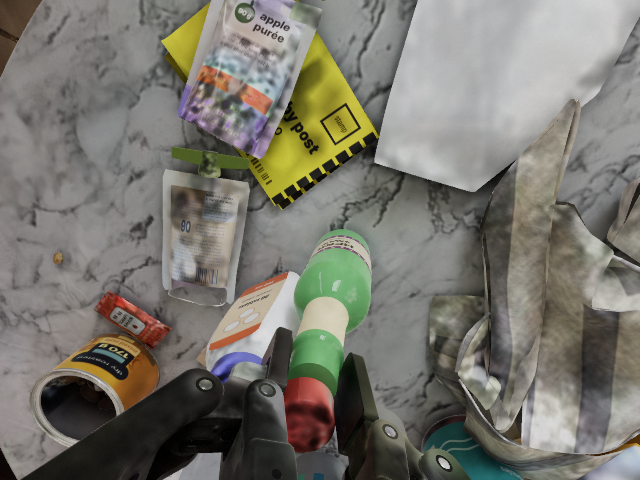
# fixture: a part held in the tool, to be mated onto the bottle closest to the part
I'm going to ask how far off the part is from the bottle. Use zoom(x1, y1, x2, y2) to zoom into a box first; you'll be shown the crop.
zoom(230, 330, 360, 460)
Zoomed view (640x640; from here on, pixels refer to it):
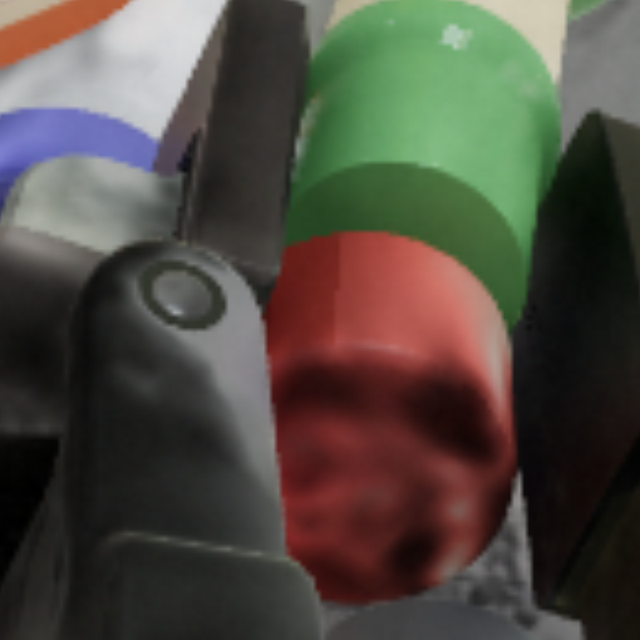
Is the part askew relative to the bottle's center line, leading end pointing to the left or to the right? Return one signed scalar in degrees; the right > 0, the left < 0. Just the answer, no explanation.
-4
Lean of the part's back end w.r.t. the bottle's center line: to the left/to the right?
right
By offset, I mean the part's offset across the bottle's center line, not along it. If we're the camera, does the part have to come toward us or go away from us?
toward us
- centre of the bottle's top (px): (397, 274)
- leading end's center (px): (362, 356)
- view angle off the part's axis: 41°
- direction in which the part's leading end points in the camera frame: [0.01, -0.27, 0.96]
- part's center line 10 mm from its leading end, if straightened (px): (344, 451)
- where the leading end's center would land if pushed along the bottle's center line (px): (363, 347)
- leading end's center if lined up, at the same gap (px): (396, 283)
